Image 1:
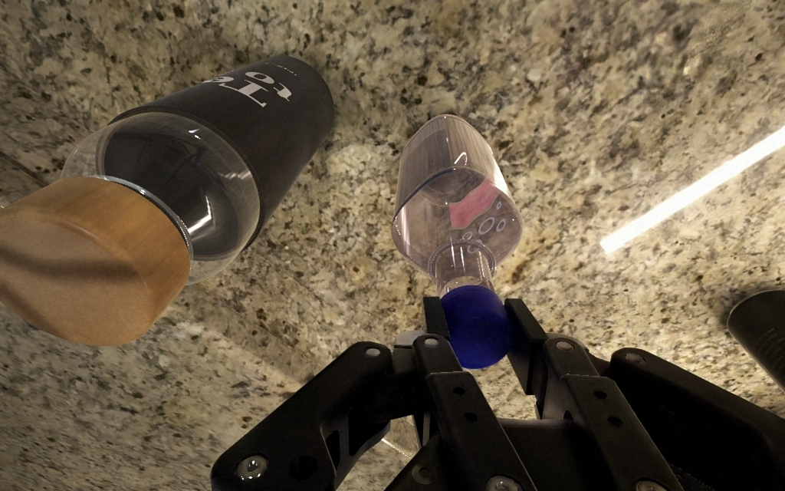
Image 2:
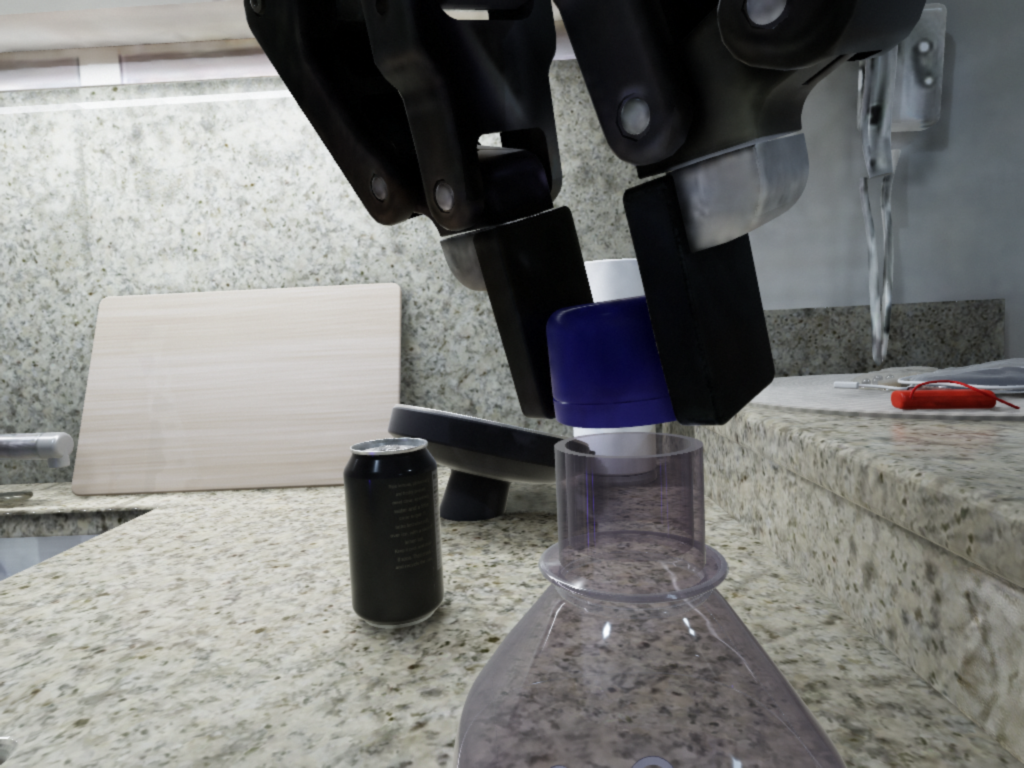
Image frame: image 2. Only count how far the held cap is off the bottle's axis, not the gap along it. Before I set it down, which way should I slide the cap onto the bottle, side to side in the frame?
Left
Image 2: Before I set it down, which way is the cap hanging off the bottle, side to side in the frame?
Right
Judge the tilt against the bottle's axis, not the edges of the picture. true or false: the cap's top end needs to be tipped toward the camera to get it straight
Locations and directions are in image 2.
false
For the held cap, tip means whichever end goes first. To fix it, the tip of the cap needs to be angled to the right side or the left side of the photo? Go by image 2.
It needs to be angled to the left side.
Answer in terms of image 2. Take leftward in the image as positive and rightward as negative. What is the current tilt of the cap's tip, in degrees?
-5.3°
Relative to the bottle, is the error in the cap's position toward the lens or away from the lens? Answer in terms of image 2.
Away from the lens
